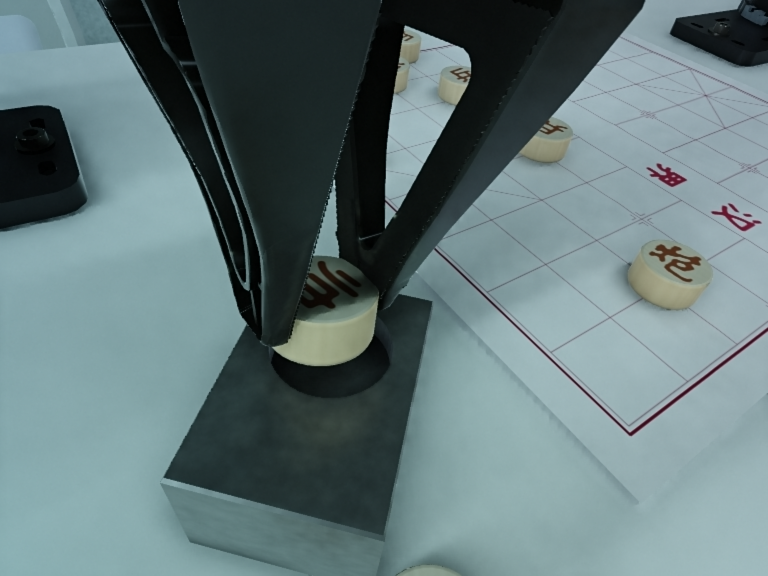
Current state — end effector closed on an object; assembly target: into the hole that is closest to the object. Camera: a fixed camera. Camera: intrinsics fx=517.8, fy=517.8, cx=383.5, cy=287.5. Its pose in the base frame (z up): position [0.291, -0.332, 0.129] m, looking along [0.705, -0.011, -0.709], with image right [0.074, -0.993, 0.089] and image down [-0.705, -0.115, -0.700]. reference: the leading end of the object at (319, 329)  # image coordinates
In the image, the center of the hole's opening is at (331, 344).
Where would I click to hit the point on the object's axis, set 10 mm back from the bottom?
(321, 294)
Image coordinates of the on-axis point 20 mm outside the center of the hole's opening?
(333, 285)
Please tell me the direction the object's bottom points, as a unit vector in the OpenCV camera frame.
[-0.11, 0.80, 0.59]
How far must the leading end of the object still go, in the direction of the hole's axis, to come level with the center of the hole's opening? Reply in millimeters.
5.1 mm
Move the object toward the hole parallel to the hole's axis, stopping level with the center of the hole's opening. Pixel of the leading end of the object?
(319, 343)
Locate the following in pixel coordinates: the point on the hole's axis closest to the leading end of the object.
(332, 331)
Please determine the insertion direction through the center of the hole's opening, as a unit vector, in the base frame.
[0.00, 0.00, -1.00]
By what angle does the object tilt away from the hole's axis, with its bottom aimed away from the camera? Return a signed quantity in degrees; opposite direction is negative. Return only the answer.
-9
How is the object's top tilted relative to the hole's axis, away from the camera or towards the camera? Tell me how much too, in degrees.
Away, 9°
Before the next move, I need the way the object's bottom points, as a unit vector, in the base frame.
[-0.16, 0.01, -0.99]
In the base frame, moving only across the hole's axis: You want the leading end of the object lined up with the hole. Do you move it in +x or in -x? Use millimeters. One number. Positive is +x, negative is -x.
0.0
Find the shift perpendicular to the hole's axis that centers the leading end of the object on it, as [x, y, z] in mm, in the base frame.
[0.0, -2.9, 0.0]
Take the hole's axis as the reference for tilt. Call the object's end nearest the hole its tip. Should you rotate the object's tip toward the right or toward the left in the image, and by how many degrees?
Toward the right, 2°
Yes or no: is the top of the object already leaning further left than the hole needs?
no
